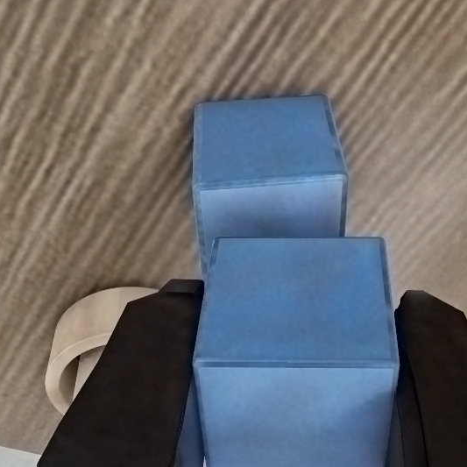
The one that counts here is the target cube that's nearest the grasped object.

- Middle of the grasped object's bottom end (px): (299, 295)
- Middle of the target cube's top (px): (273, 241)
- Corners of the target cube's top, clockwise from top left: (190, 184), (350, 174), (344, 291), (203, 302)
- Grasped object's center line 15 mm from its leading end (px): (297, 363)
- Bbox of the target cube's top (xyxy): [190, 174, 350, 302]
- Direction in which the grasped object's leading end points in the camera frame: [0.02, -0.57, 0.82]
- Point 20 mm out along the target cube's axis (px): (281, 321)
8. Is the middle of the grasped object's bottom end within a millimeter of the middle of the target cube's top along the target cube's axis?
No
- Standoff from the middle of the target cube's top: 12.7 mm
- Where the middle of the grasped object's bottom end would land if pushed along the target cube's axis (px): (292, 247)
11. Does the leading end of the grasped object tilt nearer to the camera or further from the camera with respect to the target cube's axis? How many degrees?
1.1° further
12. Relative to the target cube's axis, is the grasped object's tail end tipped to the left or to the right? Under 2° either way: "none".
Left
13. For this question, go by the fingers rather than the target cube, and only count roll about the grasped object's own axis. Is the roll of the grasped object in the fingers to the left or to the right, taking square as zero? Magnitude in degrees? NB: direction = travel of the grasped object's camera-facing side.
0.7° left
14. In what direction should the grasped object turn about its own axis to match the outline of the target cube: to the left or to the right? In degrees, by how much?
0.1° right
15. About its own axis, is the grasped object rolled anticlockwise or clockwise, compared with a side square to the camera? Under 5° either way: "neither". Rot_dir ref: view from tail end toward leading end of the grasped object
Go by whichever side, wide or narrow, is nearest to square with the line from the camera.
neither
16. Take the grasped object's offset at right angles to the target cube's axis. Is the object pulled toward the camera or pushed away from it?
pushed
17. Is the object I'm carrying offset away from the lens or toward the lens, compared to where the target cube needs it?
It's offset away from the lens.
